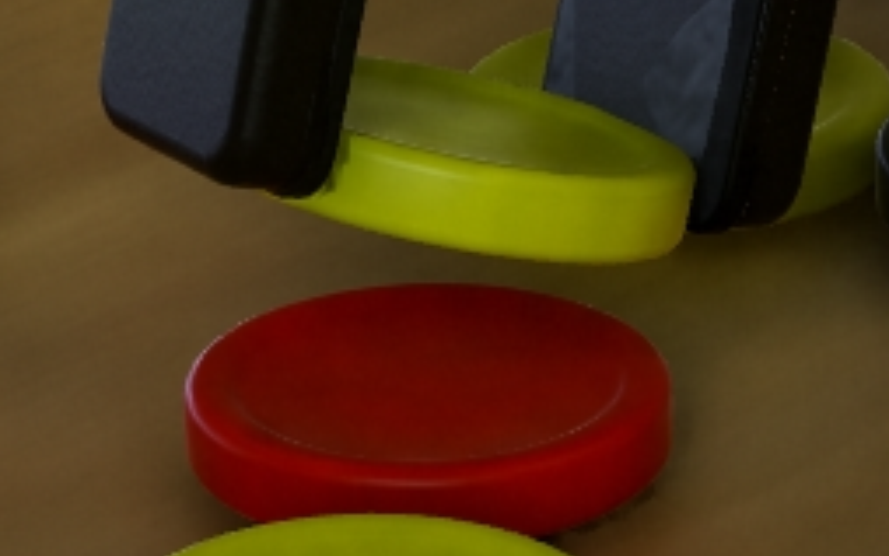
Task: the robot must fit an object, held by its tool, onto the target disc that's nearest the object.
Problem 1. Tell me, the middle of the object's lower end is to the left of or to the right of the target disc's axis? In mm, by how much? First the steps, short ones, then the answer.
Bottom at [437, 197], target disc at [427, 372]
Gap along the axis ≈ 12.2 mm
Pushed straight on, it lands at [441, 370]
Its miss has a component of 14.6 px right
Scale that way ≈ 15.38 px/mm
Offset = 14.6 / 15.38 = 0.9 mm
Answer: 0.9 mm right
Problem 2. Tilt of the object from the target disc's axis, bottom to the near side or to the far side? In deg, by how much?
10° to the near side
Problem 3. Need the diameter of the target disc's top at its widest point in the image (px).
484
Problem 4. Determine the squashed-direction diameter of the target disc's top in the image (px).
195
